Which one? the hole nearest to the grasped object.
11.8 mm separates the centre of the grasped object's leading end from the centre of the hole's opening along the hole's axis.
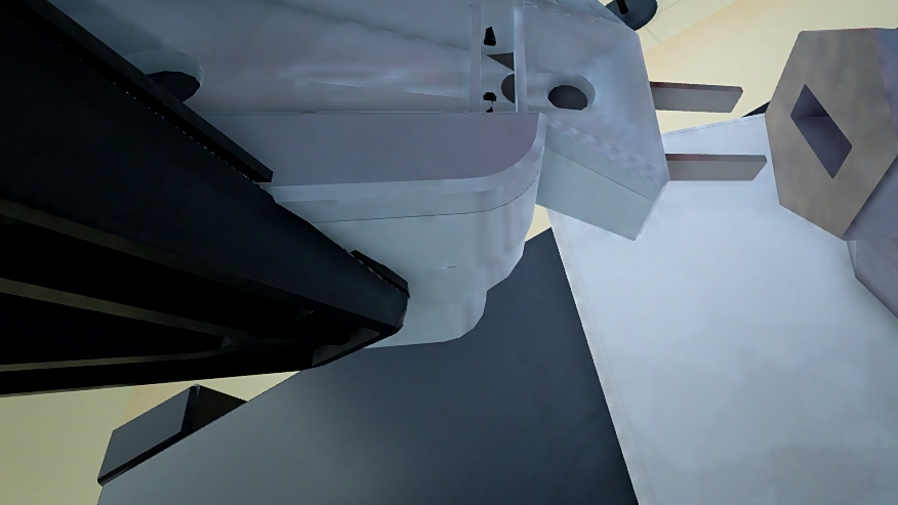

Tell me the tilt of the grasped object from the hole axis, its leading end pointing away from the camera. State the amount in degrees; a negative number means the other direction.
1
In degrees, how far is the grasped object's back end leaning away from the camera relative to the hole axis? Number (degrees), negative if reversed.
-1
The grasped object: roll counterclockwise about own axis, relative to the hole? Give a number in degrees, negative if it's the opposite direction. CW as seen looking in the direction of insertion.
-13
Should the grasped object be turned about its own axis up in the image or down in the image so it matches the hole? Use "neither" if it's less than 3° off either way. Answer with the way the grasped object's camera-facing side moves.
up
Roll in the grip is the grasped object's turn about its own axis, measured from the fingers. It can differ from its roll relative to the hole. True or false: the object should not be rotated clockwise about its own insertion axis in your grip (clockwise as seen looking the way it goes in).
True
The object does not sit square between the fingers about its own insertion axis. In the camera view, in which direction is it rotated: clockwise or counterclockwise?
Clockwise
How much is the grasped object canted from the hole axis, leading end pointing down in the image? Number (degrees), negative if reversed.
1
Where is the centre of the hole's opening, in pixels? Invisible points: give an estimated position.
x=818, y=129
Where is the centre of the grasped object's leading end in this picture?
x=747, y=132
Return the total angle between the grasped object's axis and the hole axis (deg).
2°
